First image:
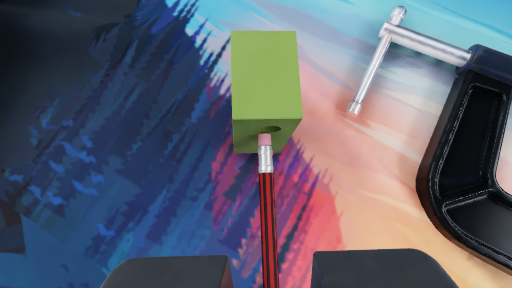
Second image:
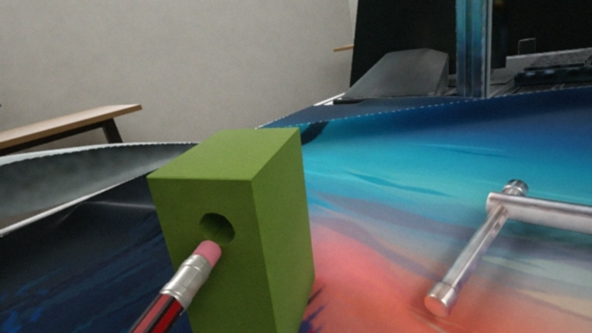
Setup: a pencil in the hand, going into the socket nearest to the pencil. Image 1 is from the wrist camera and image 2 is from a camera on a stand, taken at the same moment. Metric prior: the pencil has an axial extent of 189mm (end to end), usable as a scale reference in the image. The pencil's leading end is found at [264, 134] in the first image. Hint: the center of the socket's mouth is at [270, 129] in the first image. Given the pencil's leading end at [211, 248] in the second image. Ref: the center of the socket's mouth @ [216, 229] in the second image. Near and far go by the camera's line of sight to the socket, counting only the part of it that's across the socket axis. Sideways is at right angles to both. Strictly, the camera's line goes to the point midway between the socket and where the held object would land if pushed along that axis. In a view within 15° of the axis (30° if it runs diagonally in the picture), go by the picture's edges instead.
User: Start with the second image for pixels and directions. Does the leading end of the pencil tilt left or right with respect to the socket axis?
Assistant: Left
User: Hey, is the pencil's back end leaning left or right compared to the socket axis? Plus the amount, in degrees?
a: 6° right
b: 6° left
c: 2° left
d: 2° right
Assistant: d
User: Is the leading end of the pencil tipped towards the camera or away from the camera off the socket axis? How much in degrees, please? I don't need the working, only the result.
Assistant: Towards, 2°
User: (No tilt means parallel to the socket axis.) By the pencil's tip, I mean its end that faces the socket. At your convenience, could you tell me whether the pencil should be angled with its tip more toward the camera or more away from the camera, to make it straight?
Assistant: Away
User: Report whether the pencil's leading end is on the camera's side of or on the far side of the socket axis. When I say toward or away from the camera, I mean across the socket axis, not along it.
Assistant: Far side
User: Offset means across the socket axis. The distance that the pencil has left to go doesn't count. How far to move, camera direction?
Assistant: 7 mm toward the camera.
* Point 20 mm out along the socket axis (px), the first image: [272, 165]
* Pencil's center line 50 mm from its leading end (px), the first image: [268, 226]
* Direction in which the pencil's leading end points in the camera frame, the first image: [-0.04, -0.98, 0.20]
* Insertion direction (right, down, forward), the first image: [-0.04, -0.97, 0.25]
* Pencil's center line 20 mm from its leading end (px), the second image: [174, 298]
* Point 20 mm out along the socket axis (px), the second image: [178, 274]
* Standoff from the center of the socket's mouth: 0.1 cm
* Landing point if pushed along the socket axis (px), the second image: [213, 246]
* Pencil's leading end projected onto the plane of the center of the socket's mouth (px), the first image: [264, 132]
